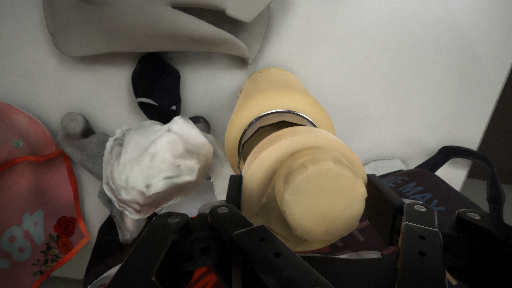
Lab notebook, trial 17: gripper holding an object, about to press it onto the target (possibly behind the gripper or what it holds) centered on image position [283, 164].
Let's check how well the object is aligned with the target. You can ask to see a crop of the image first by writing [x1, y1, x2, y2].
[200, 60, 400, 260]
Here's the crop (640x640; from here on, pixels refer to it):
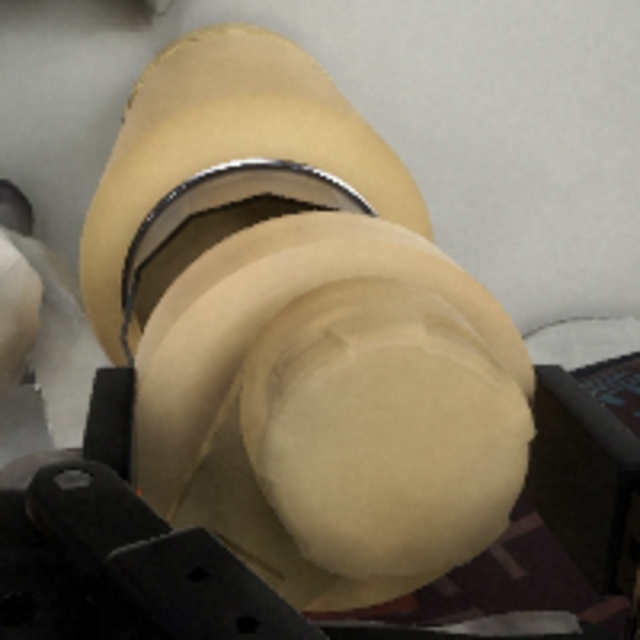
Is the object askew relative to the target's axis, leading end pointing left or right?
Left
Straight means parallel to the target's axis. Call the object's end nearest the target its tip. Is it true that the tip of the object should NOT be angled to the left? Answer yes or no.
yes
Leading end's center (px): x=314, y=389
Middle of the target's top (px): x=267, y=334
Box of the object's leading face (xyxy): [132, 211, 495, 548]
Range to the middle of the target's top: 20.4 cm
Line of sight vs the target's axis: 24 deg
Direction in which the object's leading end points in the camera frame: [-0.05, -0.29, 0.95]
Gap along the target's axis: 26.2 mm
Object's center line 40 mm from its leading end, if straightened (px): x=344, y=510
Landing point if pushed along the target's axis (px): x=300, y=334
